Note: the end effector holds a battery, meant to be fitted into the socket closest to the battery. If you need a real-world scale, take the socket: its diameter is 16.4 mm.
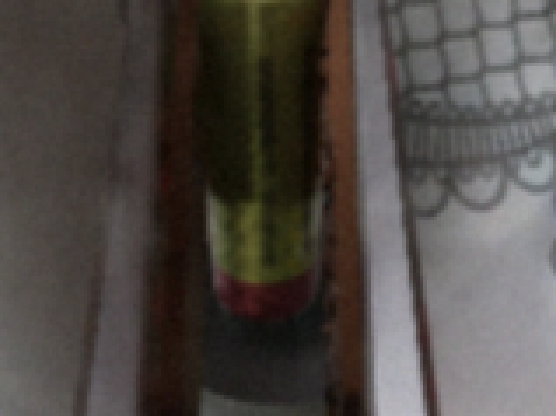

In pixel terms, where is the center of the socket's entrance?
(282, 305)
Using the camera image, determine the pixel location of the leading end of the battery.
(266, 298)
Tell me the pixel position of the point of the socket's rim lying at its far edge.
(280, 263)
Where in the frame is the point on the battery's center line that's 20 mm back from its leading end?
(264, 181)
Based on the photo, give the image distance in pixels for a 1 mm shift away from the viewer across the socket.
5.4
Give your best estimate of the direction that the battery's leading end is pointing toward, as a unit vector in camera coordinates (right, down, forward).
[-0.04, 0.80, 0.59]
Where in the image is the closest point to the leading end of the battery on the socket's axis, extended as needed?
(281, 292)
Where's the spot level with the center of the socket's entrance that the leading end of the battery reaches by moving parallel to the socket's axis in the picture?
(267, 311)
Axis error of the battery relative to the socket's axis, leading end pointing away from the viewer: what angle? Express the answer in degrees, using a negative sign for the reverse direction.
-1
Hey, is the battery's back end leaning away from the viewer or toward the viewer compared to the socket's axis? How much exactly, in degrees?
Away, 1°
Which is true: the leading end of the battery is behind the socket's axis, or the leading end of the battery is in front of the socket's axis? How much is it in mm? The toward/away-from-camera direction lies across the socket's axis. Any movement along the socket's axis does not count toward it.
In front, 1.0 mm
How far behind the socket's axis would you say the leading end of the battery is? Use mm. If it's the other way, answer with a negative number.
-1.0
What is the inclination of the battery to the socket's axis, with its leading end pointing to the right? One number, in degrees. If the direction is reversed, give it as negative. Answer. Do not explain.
-1
